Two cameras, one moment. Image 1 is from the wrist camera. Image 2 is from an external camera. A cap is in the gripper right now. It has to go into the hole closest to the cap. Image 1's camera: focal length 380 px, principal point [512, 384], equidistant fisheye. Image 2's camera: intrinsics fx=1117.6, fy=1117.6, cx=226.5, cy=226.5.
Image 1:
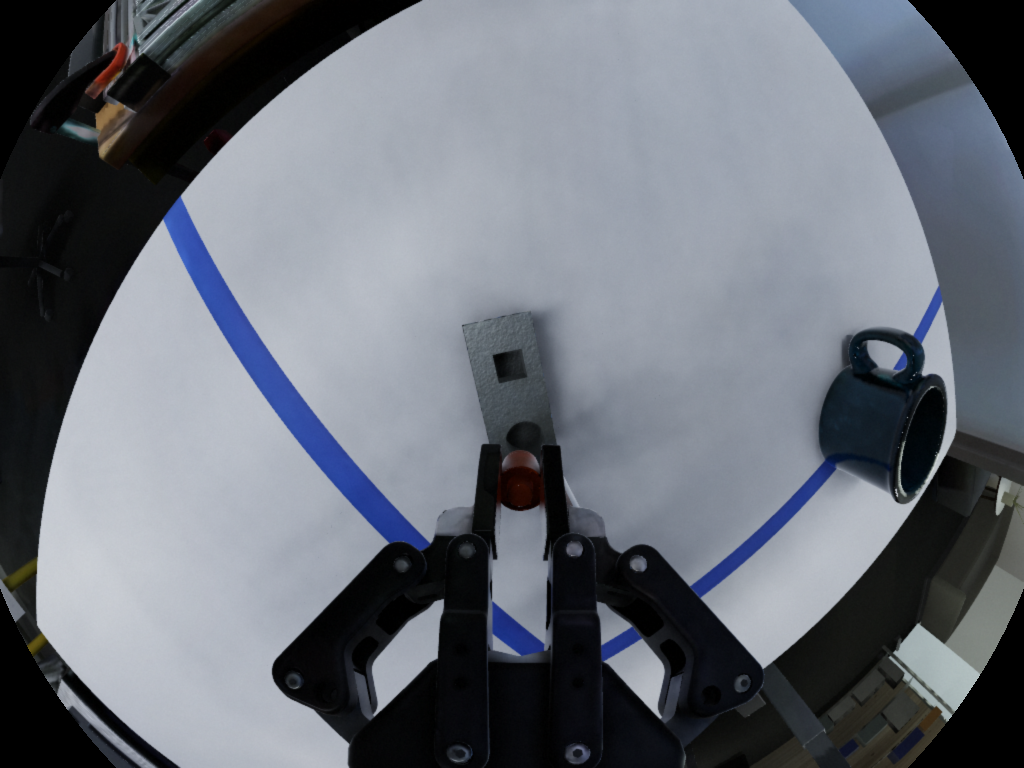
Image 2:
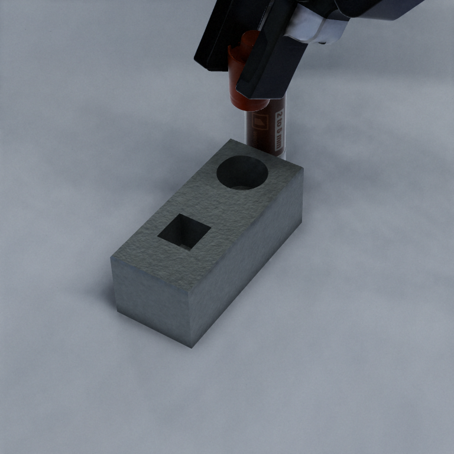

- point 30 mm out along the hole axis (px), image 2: [241, 112]
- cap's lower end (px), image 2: [249, 98]
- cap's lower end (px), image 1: [520, 466]

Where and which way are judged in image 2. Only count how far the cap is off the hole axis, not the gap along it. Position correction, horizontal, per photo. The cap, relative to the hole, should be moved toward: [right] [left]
Left

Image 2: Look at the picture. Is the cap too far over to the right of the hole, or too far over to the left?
right
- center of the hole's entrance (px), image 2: [242, 172]
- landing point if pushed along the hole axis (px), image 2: [250, 183]
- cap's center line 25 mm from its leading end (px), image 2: [253, 44]
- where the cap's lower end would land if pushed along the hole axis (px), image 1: [512, 436]

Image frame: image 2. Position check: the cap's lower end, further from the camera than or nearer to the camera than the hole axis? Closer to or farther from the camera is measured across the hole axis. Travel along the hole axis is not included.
nearer
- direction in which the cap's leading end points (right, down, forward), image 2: [-0.04, 0.67, 0.74]
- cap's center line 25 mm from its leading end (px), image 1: [520, 491]
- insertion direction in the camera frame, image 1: [-0.07, -0.17, 0.98]

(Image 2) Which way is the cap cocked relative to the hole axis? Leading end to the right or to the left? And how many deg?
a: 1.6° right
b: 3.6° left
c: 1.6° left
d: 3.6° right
b
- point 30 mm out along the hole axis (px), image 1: [533, 461]
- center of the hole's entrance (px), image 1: [526, 440]

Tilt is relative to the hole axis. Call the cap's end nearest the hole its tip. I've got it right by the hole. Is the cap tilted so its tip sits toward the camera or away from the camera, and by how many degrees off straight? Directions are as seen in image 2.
Tip away from the camera, 4.4°

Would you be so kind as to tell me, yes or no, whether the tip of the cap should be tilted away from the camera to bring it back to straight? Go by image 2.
No

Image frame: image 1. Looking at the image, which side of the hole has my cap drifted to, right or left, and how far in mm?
Left, 6.1 mm

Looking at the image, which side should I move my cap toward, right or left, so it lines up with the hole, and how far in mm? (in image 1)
Right, 6.1 mm

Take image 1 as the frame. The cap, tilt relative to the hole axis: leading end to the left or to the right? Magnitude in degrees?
right, 5.2°
